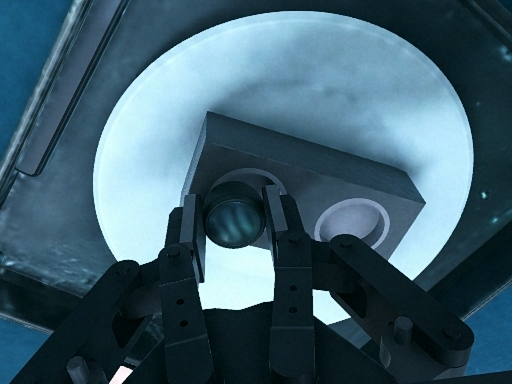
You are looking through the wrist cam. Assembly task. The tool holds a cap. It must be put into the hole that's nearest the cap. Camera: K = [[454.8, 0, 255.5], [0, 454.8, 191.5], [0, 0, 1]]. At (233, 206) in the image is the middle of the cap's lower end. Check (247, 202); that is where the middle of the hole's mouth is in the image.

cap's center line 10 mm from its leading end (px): (234, 217)
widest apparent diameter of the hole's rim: 70 px
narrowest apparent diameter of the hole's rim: 57 px
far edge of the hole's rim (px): (249, 230)
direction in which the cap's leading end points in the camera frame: [-0.08, -0.48, 0.88]
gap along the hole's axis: 5.4 mm
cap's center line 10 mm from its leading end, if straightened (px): (234, 219)
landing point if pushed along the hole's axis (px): (233, 200)

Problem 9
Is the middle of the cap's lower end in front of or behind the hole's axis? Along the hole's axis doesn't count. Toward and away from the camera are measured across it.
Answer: in front

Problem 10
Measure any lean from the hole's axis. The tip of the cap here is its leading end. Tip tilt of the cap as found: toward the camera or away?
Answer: As found, the tip is tilted 5° away from the camera.

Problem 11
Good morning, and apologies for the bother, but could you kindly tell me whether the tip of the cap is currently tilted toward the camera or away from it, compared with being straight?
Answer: Away

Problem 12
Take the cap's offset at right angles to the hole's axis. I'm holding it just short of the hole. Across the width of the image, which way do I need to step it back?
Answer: To the right.

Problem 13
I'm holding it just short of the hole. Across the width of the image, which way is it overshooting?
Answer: To the left.
